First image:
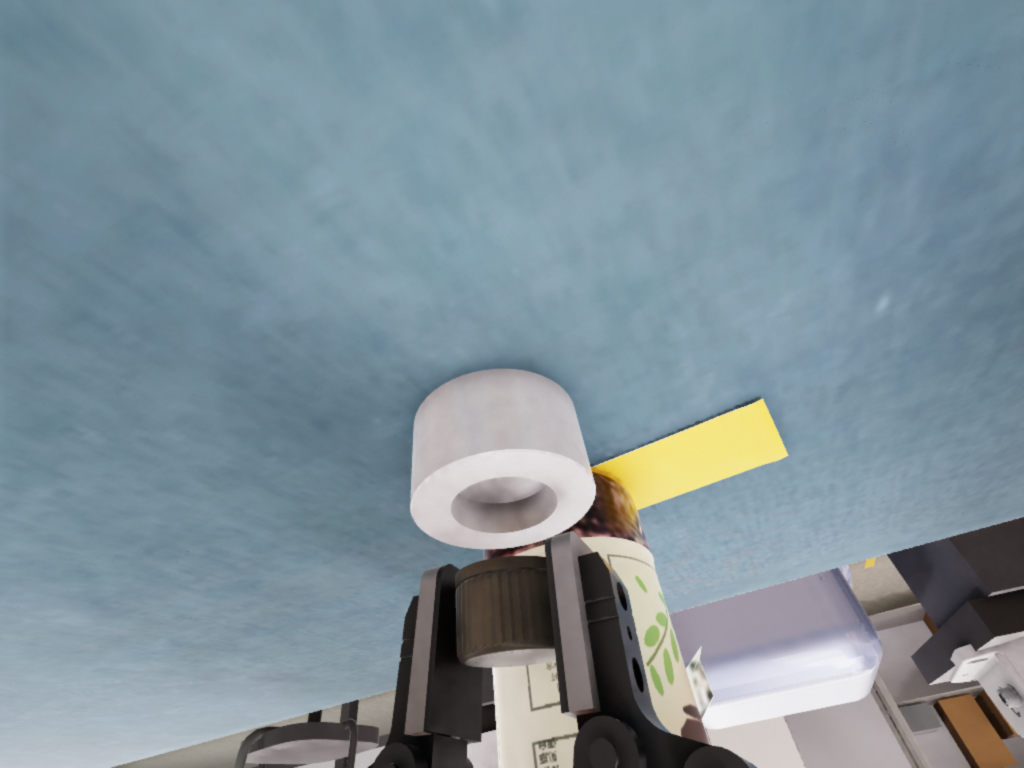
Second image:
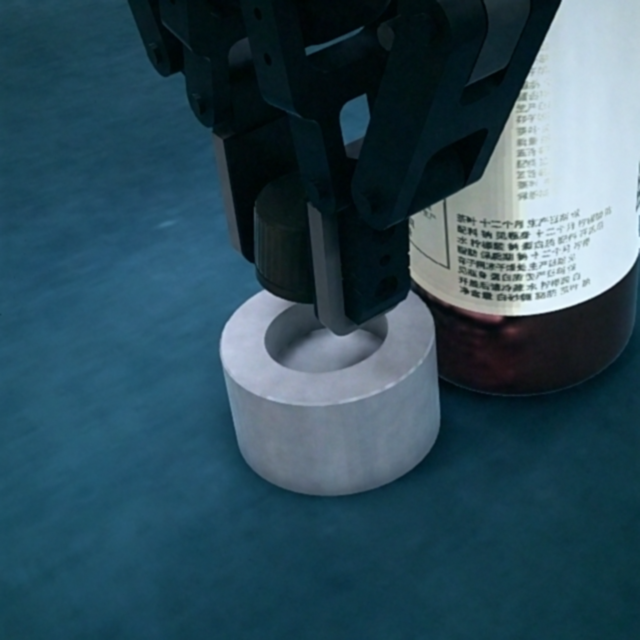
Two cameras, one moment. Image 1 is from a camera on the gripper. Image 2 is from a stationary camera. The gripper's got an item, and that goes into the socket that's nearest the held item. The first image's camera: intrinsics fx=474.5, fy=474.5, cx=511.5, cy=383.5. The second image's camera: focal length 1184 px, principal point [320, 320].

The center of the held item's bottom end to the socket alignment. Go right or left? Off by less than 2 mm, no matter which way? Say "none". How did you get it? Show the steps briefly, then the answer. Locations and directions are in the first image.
Leading end at [511, 574], socket at [504, 507]
Gap along the axis ≈ 20.4 mm
Pushed straight in, it lands at [504, 506]
Its miss has a component of 0.4 px left
Scale that way ≈ 3.36 px/mm
Offset = 0.4 / 3.36 = 0.1 mm
Final answer: none

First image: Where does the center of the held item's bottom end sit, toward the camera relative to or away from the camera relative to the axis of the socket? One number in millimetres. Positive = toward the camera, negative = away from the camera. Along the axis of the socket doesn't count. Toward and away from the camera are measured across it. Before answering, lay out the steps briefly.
The first image: leading end at [511, 574], socket at [504, 507]
The second image: leading end at [316, 267], socket at [326, 332]
Let g be the gap along the axis, d the offset away from the first image's camera, and s the offset to the right in the first image
s ≈ -0.1 mm
In the first image it looks 17.5 mm out along the axis: 0.87 g + 0.5 d = 17.5
In the second image it looks -0.4 mm across the axis (right is positive): 0.99 d - 0.11 s = -0.4
Solving: g = 20.4 mm, d = -0.4 mm
Final answer: 0.4

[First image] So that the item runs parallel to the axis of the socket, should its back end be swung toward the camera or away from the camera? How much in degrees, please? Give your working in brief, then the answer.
If it were straight, the item would be seen about 67° from end-on
It's seen about 74° from end-on
Its back end leans 74 - 67 = 7° away from the camera, so its leading end points toward the camera
Final answer: toward, 7 deg
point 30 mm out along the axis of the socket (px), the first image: [516, 612]
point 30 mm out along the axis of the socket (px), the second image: [313, 234]
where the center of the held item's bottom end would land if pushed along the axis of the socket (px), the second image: [324, 332]
